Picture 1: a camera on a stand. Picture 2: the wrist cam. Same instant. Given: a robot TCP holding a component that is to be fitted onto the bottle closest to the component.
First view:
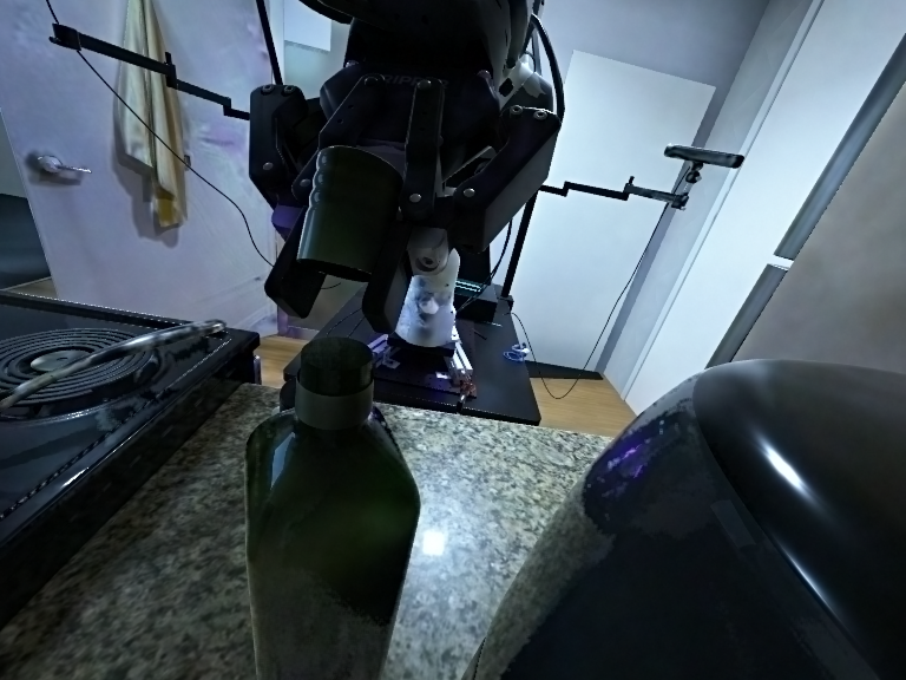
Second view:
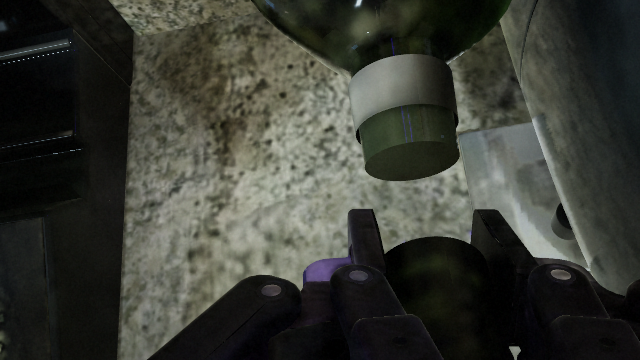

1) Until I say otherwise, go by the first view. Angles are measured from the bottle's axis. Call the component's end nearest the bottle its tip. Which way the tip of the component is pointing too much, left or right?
It points too much to the left.
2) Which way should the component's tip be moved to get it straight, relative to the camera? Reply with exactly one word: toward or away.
away
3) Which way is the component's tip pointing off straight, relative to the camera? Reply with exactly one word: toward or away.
toward
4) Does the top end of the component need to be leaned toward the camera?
Yes
